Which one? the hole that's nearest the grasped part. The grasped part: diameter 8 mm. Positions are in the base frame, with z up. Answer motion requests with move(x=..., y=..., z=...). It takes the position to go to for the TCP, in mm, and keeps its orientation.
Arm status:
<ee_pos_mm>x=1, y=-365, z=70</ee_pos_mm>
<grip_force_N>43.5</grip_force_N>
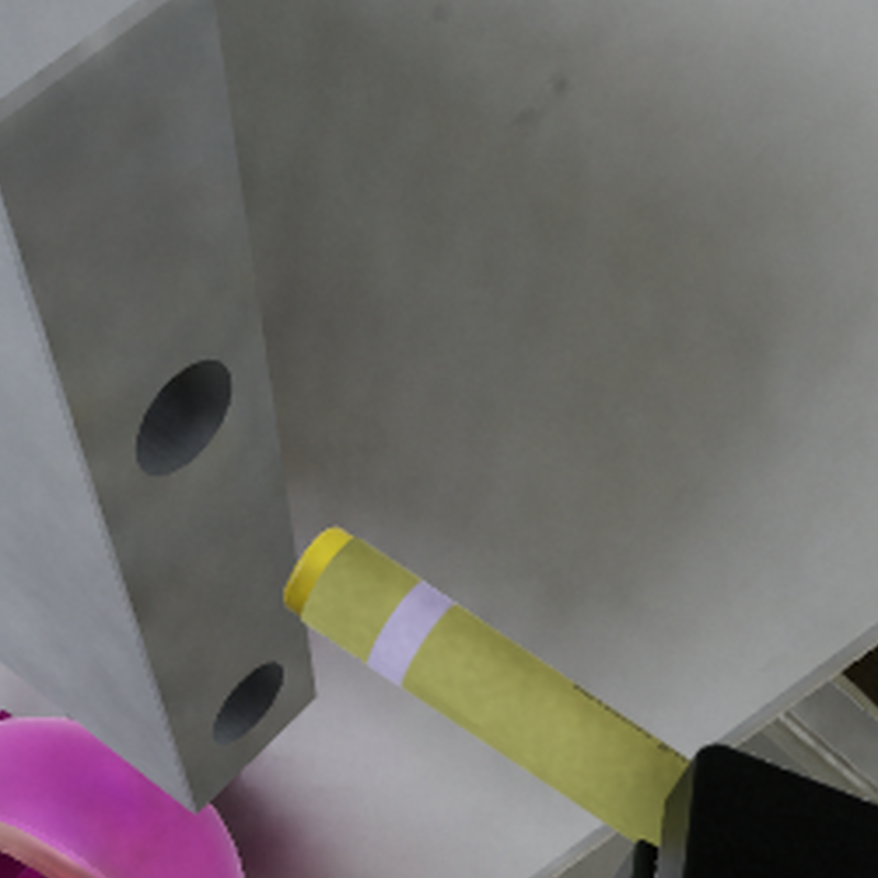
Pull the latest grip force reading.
43.5 N

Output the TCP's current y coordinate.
-365

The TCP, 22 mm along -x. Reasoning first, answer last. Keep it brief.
Now at x=1, y=-365, z=70
Move by x=-22, y=0, z=0
x: 1 - 22 = -21
y: -365 + 0 = -365
z: 70 + 0 = 70
Answer: move(x=-21, y=-365, z=70)
